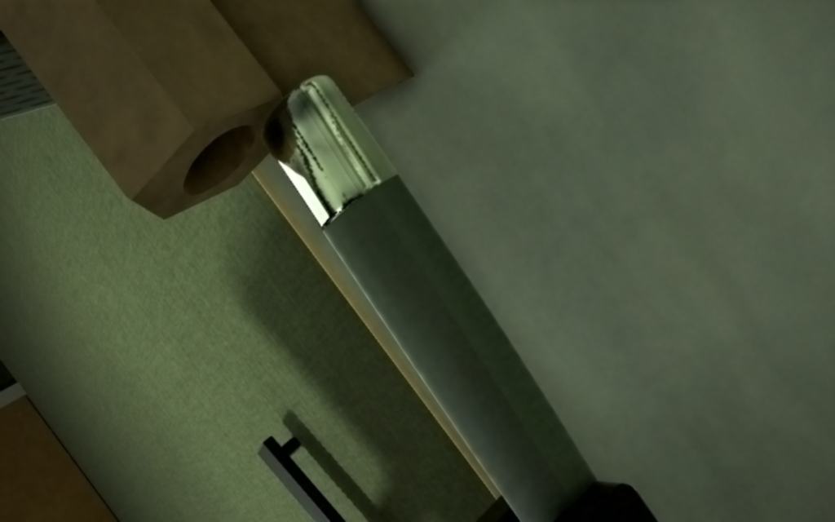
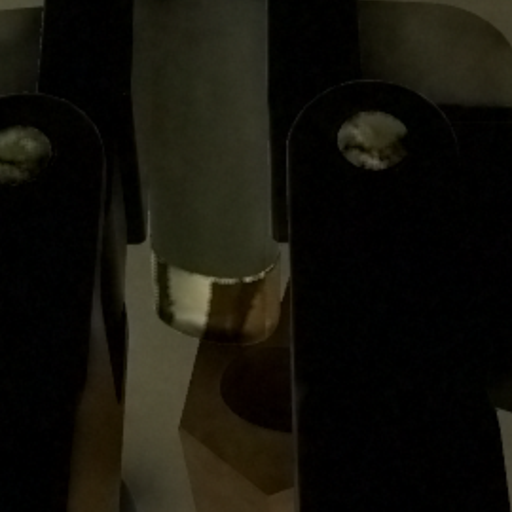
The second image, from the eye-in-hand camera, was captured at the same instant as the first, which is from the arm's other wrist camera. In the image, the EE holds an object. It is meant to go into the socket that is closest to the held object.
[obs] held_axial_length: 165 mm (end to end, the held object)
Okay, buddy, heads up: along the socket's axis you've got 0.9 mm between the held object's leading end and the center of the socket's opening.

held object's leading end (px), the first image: (291, 103)
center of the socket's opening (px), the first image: (219, 161)
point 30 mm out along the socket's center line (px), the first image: (344, 325)
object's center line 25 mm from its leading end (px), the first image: (390, 251)
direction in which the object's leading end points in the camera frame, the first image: [-0.56, -0.83, -0.01]
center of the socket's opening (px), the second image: (289, 389)
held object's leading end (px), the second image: (216, 313)
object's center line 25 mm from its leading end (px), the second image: (214, 202)
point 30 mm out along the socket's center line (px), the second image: (272, 248)
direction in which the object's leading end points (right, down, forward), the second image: [0.03, 0.67, 0.74]
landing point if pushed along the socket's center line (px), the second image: (216, 317)
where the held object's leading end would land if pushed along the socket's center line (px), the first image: (287, 98)
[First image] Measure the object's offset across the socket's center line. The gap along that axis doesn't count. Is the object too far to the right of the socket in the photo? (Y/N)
Y
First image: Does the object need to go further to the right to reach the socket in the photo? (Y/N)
N
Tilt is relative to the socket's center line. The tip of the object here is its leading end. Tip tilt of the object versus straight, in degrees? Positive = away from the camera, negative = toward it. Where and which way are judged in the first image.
-4°
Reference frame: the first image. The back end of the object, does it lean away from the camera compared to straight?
Yes
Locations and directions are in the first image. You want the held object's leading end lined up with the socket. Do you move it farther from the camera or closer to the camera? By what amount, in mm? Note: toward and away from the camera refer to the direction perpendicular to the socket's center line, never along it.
4 mm farther
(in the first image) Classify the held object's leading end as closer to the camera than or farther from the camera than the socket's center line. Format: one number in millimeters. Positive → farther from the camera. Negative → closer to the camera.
-4
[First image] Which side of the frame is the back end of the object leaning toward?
Left
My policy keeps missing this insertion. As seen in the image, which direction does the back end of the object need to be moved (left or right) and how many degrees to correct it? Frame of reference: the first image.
Right, 4 degrees
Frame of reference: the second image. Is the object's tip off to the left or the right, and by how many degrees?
The left, 4°
